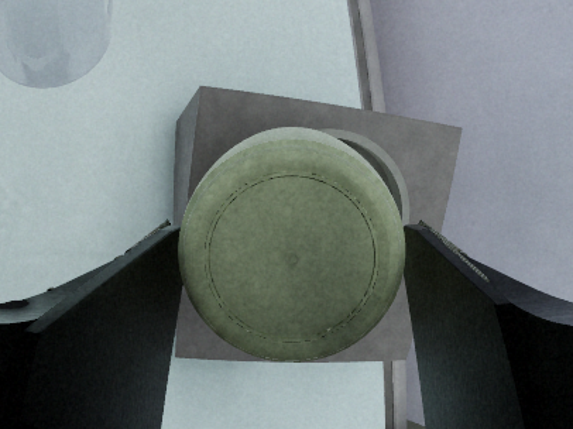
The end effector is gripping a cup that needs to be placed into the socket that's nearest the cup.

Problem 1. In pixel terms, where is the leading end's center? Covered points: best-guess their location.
(291, 218)
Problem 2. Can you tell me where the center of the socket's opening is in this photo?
(325, 222)
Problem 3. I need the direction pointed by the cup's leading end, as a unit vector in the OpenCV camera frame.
[0.02, -0.04, 1.00]
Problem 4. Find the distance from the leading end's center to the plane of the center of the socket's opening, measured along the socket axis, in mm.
11.9 mm
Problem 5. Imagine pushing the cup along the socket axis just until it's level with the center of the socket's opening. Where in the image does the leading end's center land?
(286, 211)
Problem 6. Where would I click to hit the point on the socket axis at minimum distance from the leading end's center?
(332, 230)
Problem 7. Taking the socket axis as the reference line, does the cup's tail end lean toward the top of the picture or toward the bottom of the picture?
Up
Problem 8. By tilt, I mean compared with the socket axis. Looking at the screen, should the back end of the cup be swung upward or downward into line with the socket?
downward
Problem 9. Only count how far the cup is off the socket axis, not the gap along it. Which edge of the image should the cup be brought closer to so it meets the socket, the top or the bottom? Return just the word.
bottom
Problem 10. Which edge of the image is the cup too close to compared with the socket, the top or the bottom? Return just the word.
top
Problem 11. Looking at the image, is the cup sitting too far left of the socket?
Yes
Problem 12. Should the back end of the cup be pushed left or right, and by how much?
Right, 12°
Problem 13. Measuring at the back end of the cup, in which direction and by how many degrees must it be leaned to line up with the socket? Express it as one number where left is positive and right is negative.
-12°
